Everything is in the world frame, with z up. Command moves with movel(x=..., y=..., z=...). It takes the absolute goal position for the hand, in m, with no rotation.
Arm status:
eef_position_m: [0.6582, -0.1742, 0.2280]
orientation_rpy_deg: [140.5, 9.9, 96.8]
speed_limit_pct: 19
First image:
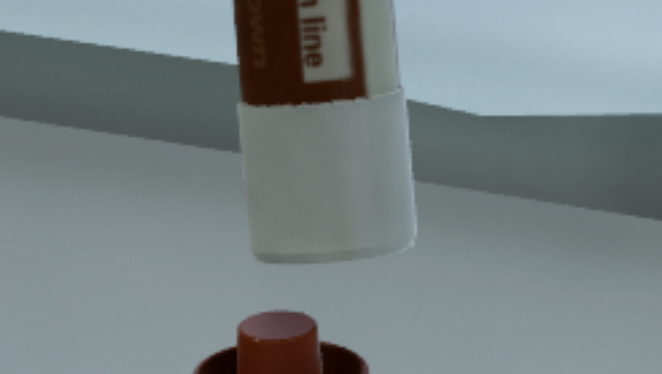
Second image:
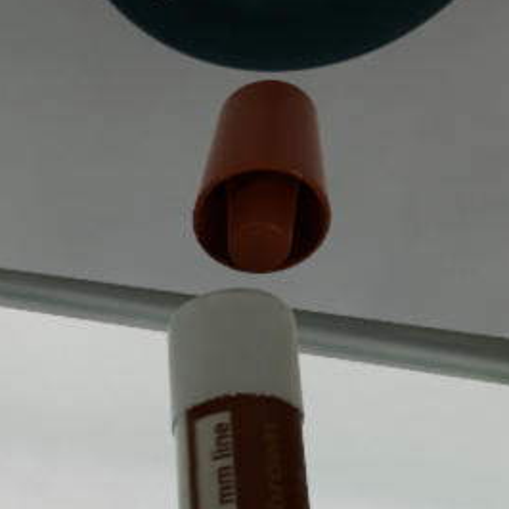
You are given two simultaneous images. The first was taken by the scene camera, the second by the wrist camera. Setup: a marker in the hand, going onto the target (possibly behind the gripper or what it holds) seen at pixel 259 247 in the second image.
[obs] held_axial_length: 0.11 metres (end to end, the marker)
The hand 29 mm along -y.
movel(x=0.6582, y=-0.2032, z=0.2280)
